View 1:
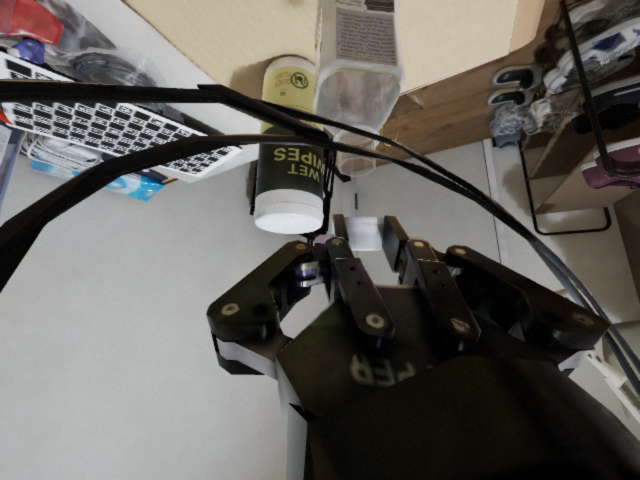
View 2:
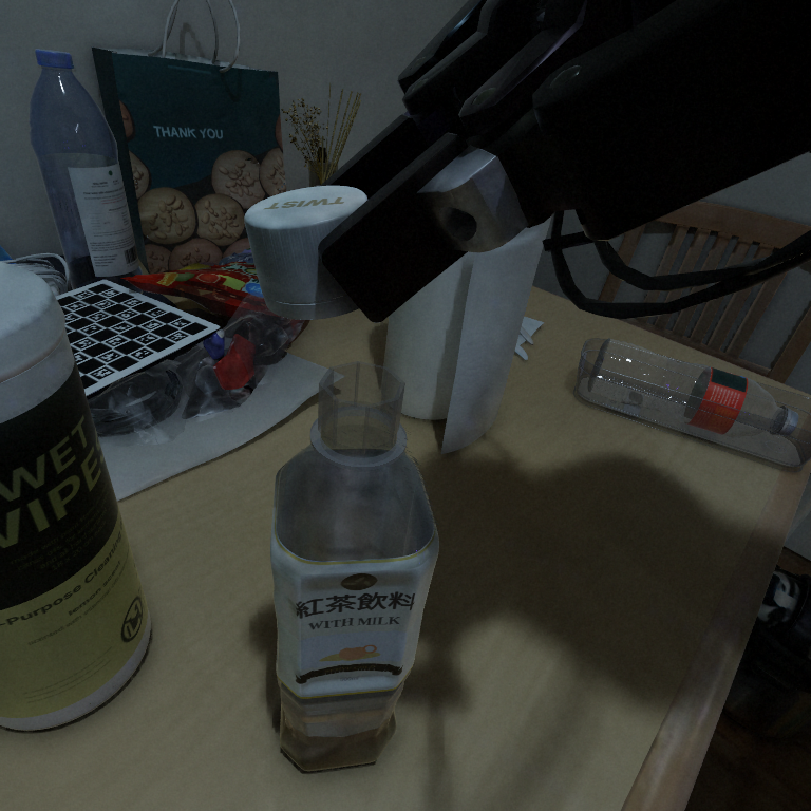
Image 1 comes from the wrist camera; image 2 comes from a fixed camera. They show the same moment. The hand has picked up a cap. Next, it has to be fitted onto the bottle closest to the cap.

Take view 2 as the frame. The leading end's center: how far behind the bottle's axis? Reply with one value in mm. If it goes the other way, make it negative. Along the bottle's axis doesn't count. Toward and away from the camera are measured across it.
-6.5
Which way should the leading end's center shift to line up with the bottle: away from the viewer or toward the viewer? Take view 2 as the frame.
away
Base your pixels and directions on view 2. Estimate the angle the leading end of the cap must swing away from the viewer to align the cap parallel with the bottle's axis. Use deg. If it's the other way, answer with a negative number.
-3
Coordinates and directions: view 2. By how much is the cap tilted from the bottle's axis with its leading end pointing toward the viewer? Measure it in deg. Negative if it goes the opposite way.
-3
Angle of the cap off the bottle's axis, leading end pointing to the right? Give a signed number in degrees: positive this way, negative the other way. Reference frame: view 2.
+13
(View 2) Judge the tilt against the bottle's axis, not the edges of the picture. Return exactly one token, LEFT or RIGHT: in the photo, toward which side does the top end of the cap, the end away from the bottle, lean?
LEFT
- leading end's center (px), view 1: (360, 218)
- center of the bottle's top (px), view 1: (356, 167)
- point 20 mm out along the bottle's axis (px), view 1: (357, 194)
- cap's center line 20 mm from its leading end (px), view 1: (360, 247)
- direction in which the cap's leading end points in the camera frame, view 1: [0.01, -1.00, -0.01]
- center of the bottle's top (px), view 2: (362, 383)
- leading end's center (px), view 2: (326, 289)
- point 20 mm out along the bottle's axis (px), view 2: (367, 324)
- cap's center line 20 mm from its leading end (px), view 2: (308, 210)
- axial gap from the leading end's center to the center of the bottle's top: 32.3 mm
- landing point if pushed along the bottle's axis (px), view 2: (323, 392)
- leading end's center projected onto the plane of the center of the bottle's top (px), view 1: (359, 176)
